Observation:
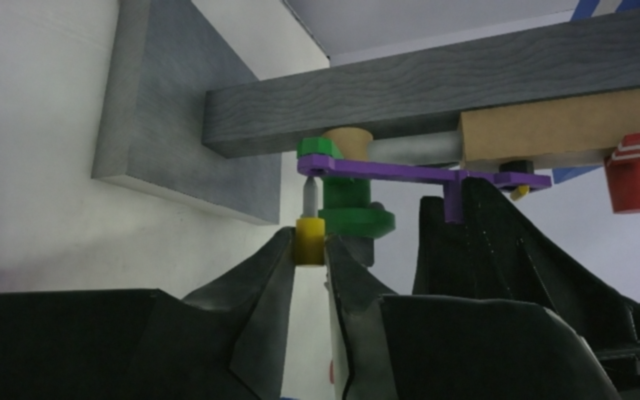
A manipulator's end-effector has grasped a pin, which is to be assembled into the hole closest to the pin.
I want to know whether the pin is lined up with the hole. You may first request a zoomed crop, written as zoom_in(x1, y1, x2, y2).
zoom_in(270, 140, 370, 240)
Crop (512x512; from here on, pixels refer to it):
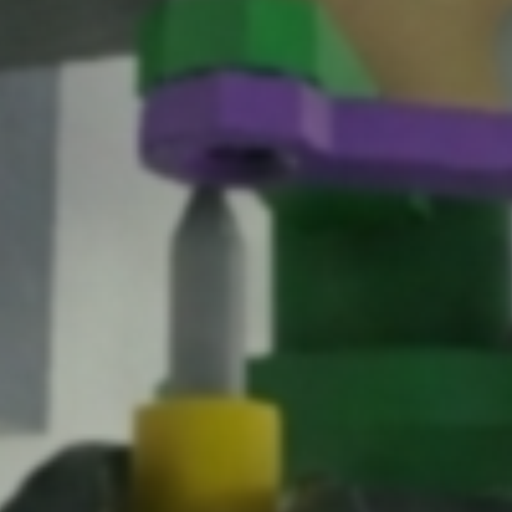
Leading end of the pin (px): x=208, y=186
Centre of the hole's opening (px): x=237, y=163
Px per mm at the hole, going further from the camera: 3.1
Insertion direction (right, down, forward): [0.01, -0.98, 0.21]
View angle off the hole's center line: 73.2°
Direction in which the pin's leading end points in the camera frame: [0.00, -0.96, 0.29]
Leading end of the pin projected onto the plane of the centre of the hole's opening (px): x=208, y=164
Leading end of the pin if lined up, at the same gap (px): x=237, y=185
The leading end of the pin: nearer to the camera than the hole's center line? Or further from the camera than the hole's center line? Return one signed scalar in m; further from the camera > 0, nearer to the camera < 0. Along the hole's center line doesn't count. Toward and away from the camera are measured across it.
0.0005
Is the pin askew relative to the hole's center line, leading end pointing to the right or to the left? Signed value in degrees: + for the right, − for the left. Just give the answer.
-0.6
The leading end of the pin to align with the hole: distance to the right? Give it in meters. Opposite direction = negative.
0.0028
